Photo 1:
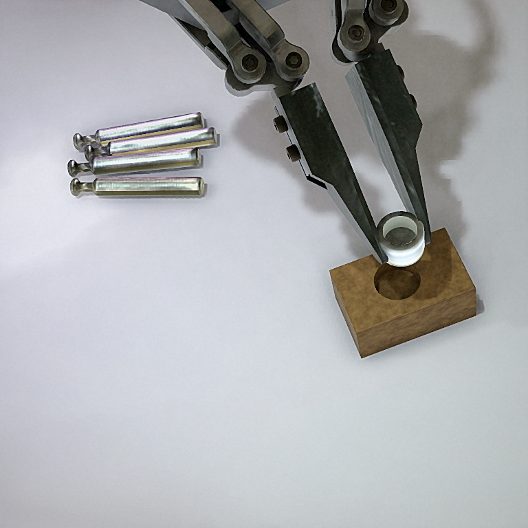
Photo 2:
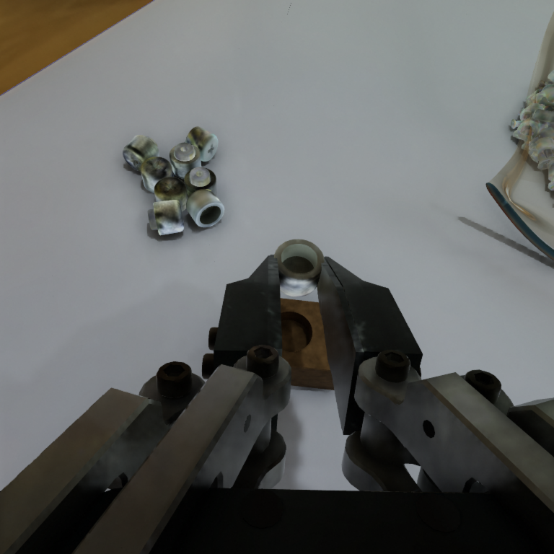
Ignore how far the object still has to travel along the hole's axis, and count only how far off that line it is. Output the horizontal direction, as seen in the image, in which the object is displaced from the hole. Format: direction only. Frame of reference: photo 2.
left

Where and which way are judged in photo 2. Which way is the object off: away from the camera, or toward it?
away

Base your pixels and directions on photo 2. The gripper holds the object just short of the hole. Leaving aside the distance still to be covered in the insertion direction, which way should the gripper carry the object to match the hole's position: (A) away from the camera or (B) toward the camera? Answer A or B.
B

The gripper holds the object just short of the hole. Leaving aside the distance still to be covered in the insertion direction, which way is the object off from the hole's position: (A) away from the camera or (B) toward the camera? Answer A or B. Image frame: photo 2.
A
